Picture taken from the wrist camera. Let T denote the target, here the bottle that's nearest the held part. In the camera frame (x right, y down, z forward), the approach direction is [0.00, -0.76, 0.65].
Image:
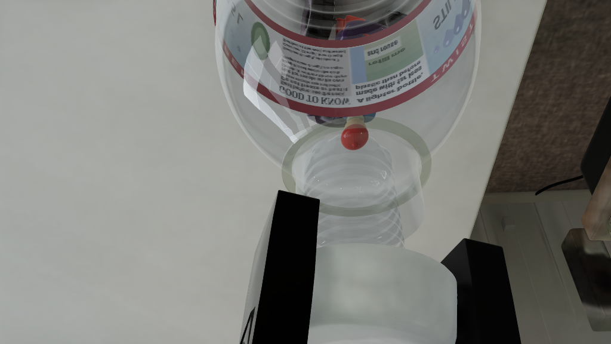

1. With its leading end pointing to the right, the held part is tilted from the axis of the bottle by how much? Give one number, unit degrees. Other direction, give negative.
8
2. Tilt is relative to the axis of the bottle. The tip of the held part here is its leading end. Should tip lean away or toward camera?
away
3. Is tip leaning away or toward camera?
toward
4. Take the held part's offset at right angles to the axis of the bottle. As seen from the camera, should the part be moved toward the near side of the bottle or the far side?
near
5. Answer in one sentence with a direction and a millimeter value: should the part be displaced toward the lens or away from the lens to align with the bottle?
It should be displaced 7 mm toward the lens.
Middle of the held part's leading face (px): (371, 278)
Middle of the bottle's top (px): (359, 217)
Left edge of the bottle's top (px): (295, 222)
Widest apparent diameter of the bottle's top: 130 px
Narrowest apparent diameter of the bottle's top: 75 px
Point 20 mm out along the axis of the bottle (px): (369, 327)
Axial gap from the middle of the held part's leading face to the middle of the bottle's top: 8 mm
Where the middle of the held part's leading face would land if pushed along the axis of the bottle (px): (367, 238)
